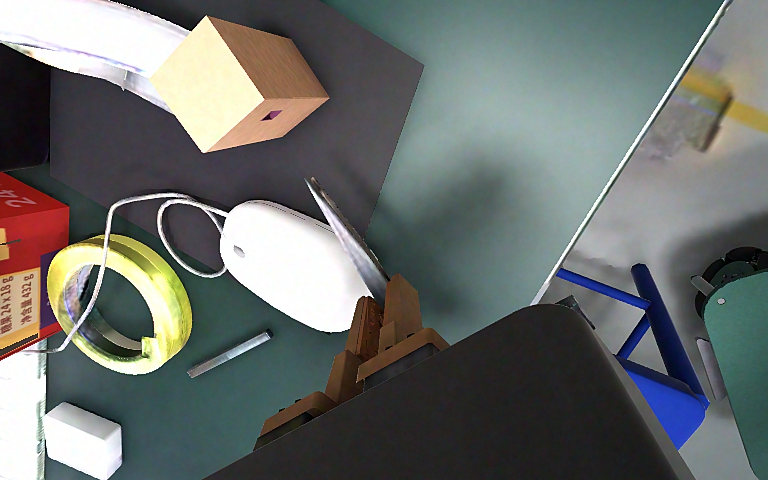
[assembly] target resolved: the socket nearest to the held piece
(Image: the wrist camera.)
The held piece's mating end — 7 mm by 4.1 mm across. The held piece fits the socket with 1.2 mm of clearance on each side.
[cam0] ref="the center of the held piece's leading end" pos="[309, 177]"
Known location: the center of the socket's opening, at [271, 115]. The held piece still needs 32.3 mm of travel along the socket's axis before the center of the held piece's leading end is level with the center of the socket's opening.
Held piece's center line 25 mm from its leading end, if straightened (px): [340, 222]
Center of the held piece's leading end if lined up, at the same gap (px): [313, 175]
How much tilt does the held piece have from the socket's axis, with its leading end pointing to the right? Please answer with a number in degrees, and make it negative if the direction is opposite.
1
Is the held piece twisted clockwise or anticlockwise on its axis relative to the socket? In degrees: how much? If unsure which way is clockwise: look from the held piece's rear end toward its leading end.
Hard to tell from this view: somewhere between 6° clockwise and 25° anticlockwise. A closer look or another angle would help.
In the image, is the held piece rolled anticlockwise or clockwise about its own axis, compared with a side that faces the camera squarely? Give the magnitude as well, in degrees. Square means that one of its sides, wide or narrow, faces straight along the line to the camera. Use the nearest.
Can't tell exactly from this view: somewhere between 20° anticlockwise and 51° anticlockwise. A closer look or another angle would help.
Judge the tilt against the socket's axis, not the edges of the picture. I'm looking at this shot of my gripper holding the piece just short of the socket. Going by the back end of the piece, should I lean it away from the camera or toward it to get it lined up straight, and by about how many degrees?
Away from the camera, 12°
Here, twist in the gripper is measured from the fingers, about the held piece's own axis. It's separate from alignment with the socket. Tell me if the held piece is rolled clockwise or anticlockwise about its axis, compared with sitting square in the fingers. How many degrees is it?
Hard to tell from this view: probably between 21° clockwise and 10° anticlockwise. A closer look or another angle would help.
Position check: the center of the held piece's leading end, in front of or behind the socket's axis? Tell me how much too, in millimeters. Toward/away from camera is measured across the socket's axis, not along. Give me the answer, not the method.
2.8 mm in front
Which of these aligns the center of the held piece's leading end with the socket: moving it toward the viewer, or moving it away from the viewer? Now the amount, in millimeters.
2.8 mm away
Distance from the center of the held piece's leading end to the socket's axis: 3.5 mm
